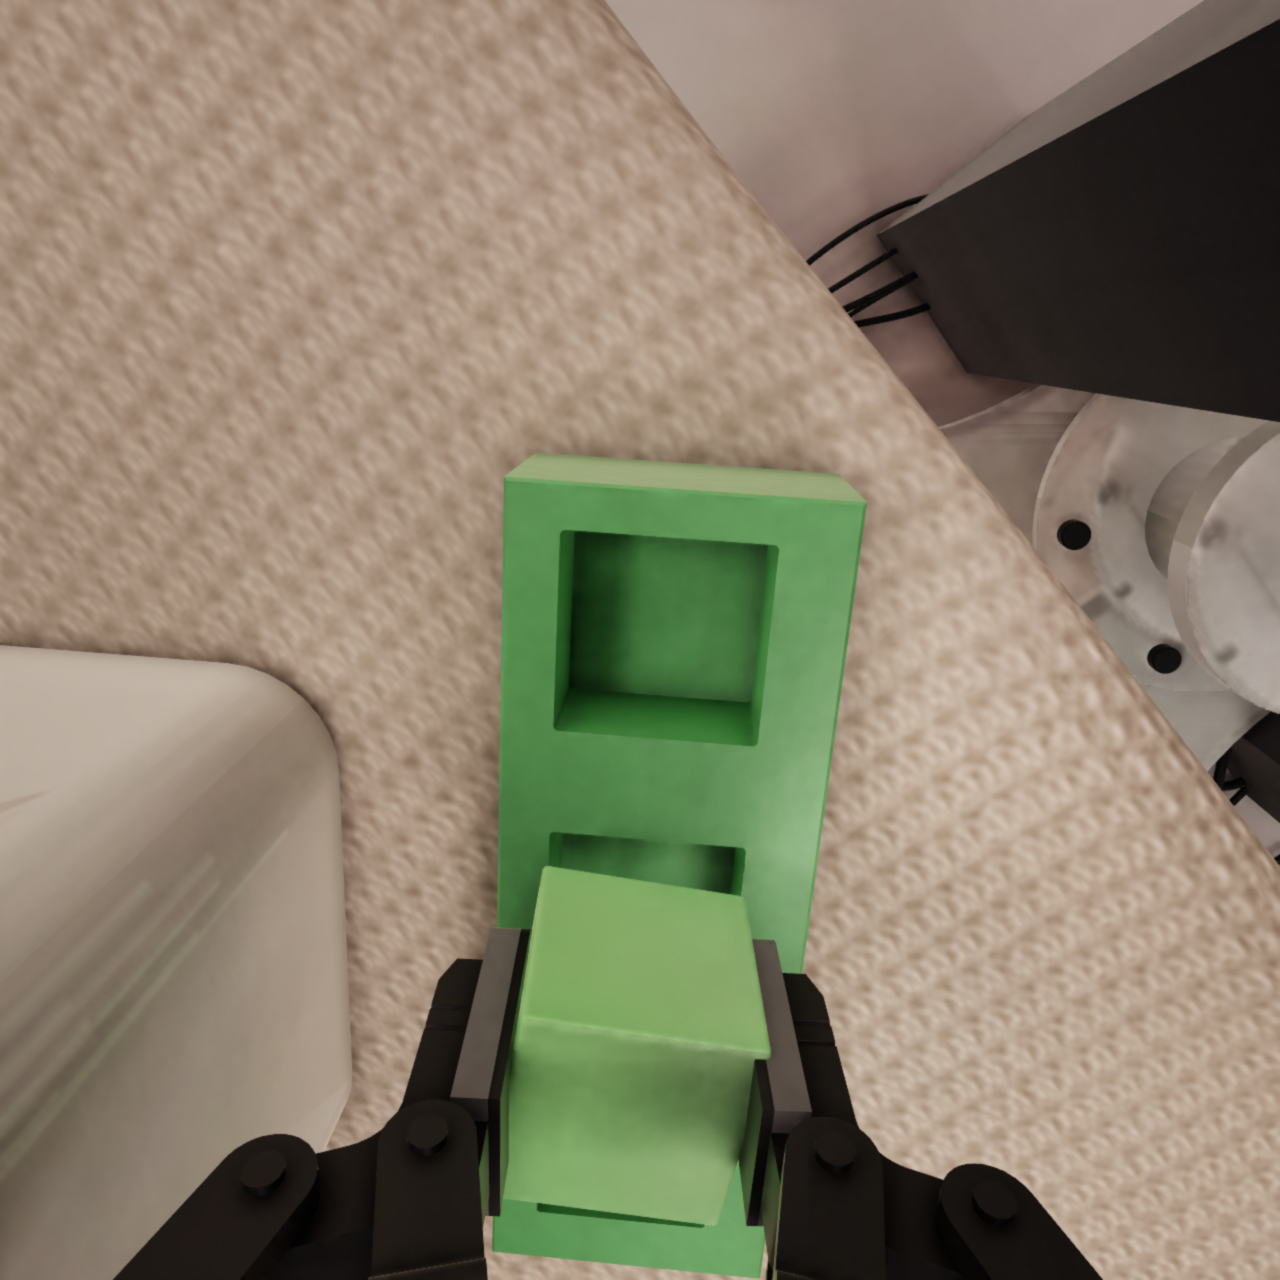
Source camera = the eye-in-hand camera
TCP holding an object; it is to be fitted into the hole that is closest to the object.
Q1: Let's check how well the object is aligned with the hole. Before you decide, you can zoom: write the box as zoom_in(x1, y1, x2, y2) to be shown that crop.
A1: zoom_in(310, 650, 860, 1200)
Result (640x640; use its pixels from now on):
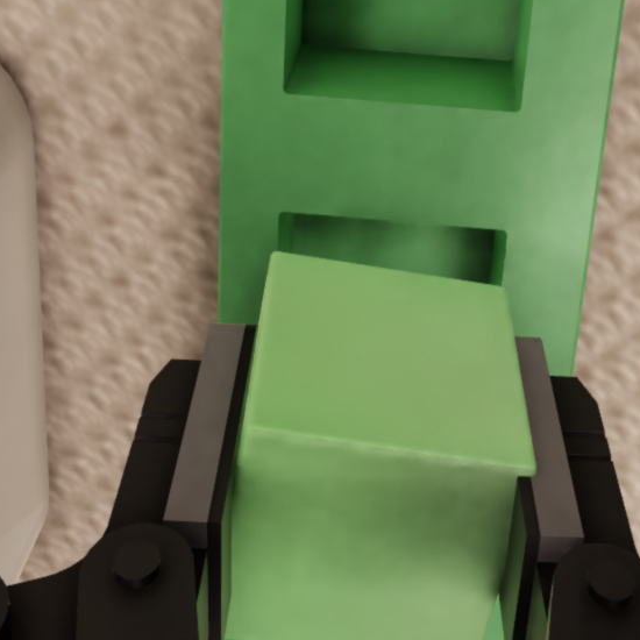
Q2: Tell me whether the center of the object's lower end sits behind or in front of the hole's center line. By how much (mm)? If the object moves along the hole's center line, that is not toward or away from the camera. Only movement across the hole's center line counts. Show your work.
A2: Leading end at (368, 360), hole at (385, 318)
Gap along the axis ≈ 14.7 mm
Pushed straight in, it lands at (375, 305)
Its miss has a component of 11.8 px toward the viewer
Scale that way ≈ 5.05 px/mm
Offset = 11.8 / 5.05 = 2.3 mm
Answer: 2.3 mm in front
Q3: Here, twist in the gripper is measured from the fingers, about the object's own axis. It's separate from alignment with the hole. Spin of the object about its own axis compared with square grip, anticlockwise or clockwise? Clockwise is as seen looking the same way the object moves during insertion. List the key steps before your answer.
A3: Across its leading end, its midline runs from (254, 343) to (481, 377)
Square in the fingers, that would run from (253, 355) to (483, 365)
So it's rolled about 7° clockwise
Answer: clockwise
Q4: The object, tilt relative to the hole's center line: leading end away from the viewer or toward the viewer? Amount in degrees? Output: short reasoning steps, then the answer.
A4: If it were straight, the object would be seen about 37° from end-on
It's seen about 41° from end-on
Its rear end leans 41 - 37 = 4° away from the viewer, so its leading end points toward the viewer
Answer: 4° toward
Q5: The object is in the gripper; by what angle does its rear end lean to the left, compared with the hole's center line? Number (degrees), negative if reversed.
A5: -4
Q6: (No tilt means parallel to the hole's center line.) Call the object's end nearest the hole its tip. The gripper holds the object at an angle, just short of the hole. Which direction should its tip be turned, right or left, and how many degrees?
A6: Right, 4 degrees
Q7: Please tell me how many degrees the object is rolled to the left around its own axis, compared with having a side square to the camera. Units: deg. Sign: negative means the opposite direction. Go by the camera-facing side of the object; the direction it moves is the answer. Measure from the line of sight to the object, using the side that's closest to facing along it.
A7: -10
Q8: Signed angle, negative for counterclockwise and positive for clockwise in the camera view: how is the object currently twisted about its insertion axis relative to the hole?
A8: 7°
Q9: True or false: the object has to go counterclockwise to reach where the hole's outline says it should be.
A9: True.
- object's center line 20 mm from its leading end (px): (367, 459)
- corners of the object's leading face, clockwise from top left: (271, 247), (507, 284), (457, 463), (238, 432)
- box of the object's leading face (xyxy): [238, 247, 507, 463]
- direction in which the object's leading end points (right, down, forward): [0.00, -0.37, 0.93]
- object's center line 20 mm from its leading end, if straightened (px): (358, 452)
